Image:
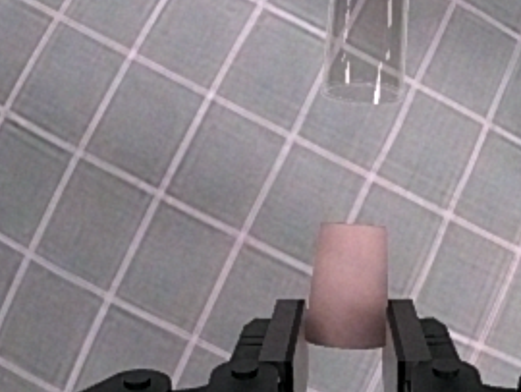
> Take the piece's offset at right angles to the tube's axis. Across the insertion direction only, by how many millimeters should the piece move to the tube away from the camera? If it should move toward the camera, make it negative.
-4.2 mm
